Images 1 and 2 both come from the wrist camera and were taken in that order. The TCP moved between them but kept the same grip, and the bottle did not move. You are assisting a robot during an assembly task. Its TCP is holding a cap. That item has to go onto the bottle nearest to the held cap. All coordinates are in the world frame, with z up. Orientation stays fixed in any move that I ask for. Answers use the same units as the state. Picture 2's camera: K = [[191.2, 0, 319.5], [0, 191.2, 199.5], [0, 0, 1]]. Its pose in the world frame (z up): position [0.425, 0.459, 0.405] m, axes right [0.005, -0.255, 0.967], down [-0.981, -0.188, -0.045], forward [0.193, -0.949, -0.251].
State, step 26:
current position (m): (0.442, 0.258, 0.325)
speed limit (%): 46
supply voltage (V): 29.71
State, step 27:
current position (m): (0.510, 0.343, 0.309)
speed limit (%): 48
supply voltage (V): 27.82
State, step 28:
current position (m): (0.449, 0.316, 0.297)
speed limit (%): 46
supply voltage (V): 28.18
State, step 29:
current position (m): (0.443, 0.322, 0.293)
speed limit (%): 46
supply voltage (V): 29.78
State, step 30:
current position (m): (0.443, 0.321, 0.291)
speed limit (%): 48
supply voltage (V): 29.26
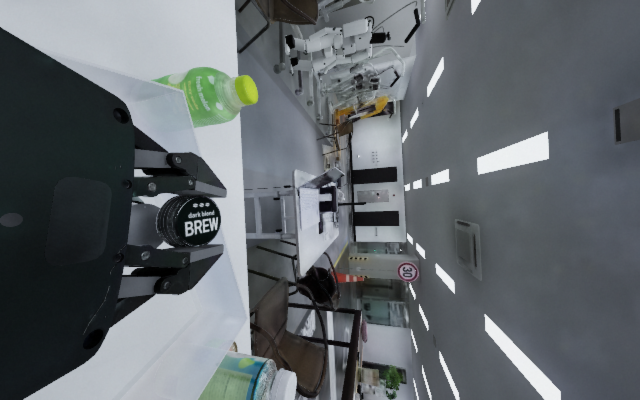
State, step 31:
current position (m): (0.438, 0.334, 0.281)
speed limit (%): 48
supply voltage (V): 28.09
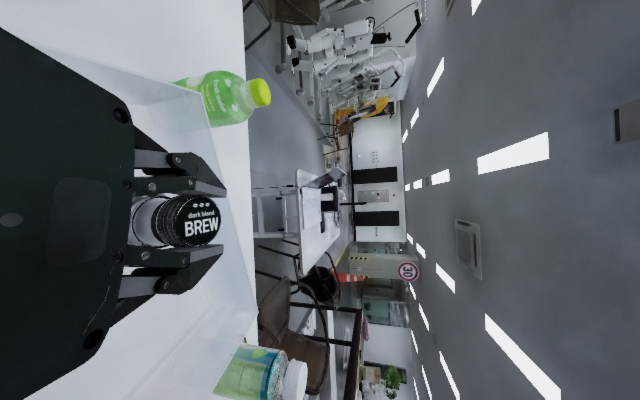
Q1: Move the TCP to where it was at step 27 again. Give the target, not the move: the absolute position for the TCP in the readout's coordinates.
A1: (0.510, 0.343, 0.309)
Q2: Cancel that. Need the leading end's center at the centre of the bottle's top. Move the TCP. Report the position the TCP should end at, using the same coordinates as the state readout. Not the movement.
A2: (0.437, 0.336, 0.277)
